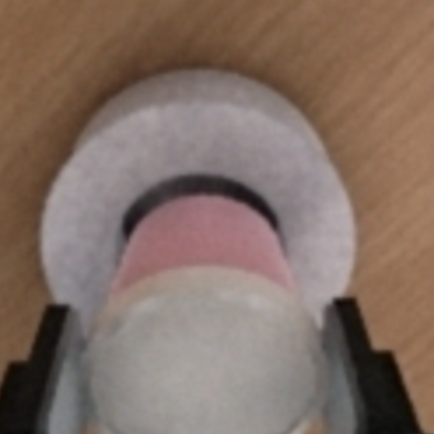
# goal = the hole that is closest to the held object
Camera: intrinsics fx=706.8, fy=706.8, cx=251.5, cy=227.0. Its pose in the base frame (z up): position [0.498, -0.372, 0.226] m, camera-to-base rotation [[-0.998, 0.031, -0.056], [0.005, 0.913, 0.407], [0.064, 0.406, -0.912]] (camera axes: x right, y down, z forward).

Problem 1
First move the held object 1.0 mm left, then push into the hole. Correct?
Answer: No. Tilt the held object's back end 7.4° to the near side, pivoting on its leading end. Then make that move, and guide it straight in.
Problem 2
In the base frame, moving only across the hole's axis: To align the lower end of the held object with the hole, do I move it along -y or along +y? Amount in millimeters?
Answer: +y, 0.1 mm
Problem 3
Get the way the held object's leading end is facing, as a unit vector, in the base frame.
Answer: [0.00, -0.13, -0.99]
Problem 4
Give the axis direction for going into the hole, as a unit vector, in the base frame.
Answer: [0.00, 0.00, -1.00]
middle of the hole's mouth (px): (200, 254)
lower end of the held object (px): (203, 263)
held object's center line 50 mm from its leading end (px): (204, 389)
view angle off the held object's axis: 34.2°
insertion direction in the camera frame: [-0.06, -0.41, 0.91]
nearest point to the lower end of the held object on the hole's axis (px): (200, 263)
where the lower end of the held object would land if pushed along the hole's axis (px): (203, 253)
